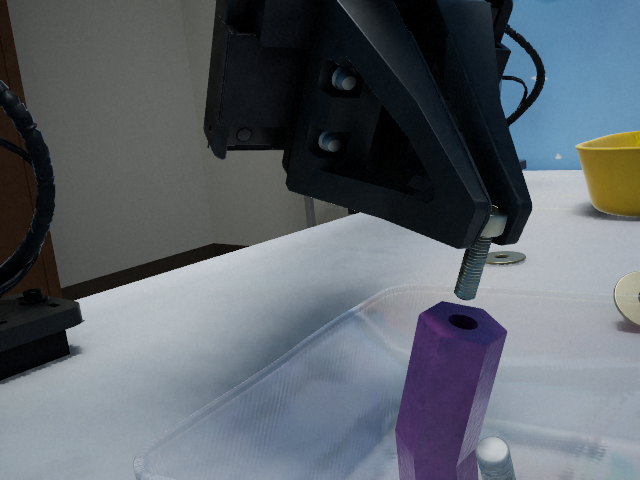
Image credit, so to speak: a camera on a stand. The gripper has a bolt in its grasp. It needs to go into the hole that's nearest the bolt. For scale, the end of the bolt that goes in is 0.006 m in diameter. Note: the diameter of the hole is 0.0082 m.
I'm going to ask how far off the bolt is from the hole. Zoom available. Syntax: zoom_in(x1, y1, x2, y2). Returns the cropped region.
zoom_in(370, 200, 550, 380)
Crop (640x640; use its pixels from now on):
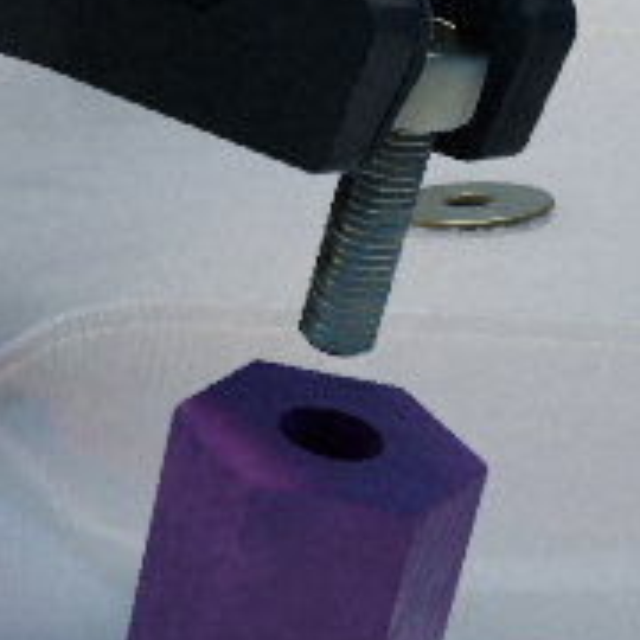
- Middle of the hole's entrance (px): (331, 433)
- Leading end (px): (334, 340)
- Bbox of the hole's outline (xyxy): [278, 406, 384, 461]
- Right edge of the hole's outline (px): (384, 446)
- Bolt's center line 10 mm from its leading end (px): (366, 229)
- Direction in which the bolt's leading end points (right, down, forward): [-0.14, 0.88, 0.46]
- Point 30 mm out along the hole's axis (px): (415, 76)
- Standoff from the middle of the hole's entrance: 7.1 mm
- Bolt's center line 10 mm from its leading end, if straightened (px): (361, 224)
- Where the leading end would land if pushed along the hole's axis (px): (315, 421)
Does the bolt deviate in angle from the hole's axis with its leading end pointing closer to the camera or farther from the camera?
Farther
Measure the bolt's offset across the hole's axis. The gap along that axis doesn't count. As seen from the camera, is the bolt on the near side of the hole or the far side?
far
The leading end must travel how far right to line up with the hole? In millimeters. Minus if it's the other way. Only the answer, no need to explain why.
1.4
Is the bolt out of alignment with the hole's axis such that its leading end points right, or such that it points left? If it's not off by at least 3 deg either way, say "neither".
neither
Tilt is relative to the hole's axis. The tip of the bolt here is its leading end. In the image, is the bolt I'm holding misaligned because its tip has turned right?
No
